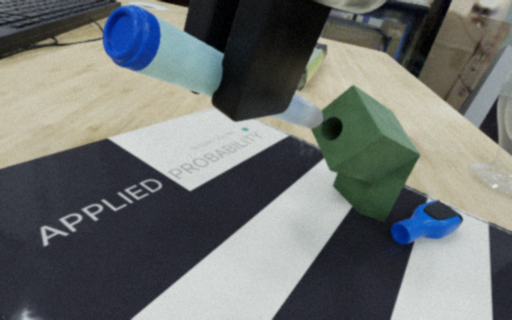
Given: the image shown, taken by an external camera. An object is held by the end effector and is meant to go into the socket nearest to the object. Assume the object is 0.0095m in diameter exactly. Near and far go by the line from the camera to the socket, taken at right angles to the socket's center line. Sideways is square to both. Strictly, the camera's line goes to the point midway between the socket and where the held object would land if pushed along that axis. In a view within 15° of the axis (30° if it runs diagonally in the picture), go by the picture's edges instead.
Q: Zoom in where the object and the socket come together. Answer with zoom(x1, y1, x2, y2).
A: zoom(230, 40, 370, 180)
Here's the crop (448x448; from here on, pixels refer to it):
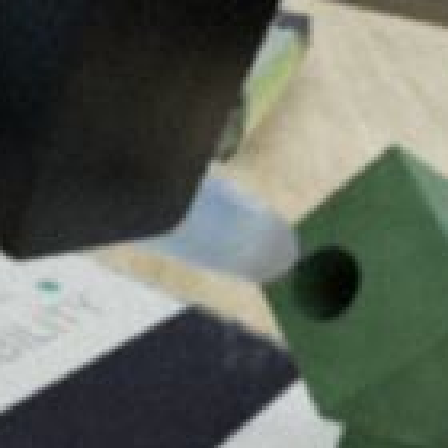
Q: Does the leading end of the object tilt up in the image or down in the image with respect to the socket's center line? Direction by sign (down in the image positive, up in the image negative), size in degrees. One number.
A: -1
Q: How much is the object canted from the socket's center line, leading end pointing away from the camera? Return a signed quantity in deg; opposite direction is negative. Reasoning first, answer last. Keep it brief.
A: Leading end at [295, 262]
30 mm back along its center line: [205, 223]
If it were straight, that would be at [141, 190]
The difference has a component of 61.9 px closer to the camera
At about 6.47 px/mm, that's 61.9 / 6.47 = 9.6 mm
Its tail end leans asin(9.6 / 30) = 19° that way, so its leading end points farther from the camera
Final answer: 19
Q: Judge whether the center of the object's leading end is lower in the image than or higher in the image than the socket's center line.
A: Higher
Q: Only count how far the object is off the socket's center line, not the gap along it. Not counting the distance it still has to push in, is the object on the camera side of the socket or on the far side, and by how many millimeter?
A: On the camera side, 2.4 mm.
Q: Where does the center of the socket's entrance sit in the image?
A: [325, 284]
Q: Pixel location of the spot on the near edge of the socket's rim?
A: [355, 297]
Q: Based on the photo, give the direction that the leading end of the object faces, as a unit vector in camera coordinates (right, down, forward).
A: [0.50, 0.03, 0.87]
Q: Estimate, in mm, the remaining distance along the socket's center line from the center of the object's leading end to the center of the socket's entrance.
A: 11.2 mm
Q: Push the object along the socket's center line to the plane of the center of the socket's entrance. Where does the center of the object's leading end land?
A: [341, 283]
